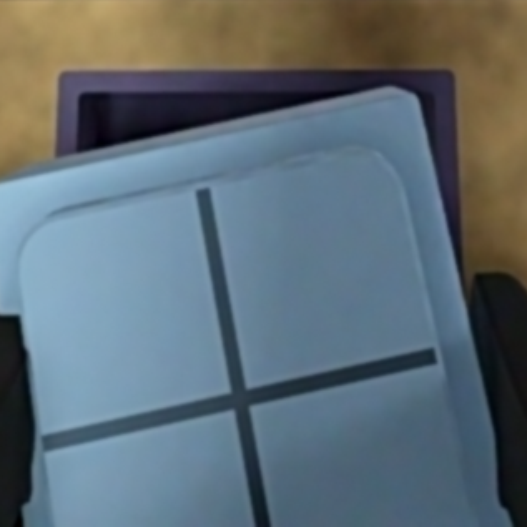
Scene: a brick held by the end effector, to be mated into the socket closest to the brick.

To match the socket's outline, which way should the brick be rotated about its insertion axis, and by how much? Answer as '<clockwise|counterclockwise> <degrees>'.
clockwise 11

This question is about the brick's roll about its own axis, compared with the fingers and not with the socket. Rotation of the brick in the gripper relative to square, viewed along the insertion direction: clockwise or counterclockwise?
Counterclockwise

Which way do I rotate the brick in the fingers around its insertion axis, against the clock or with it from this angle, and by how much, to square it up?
With the clock, 12°

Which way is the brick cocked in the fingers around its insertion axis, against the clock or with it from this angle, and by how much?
Against the clock, 12°
